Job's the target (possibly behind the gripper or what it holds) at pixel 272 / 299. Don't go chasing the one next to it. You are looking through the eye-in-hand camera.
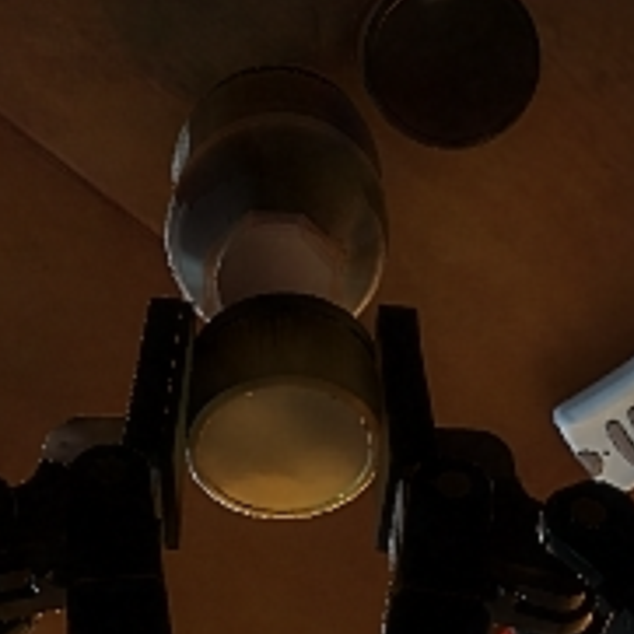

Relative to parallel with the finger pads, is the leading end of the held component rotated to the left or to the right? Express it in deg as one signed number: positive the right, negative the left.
-1

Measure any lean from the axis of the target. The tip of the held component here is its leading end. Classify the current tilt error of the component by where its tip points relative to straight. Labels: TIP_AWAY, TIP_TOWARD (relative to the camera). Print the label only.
TIP_TOWARD

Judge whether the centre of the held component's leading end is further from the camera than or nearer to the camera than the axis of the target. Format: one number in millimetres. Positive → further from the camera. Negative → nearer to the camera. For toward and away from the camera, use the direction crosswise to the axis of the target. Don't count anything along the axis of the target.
7.5

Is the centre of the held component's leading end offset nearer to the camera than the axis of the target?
no
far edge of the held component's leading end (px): [281, 440]
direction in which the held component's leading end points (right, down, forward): [-0.01, -0.54, 0.84]
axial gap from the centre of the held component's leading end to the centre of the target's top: 17.5 mm
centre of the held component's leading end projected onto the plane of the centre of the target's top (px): [282, 337]
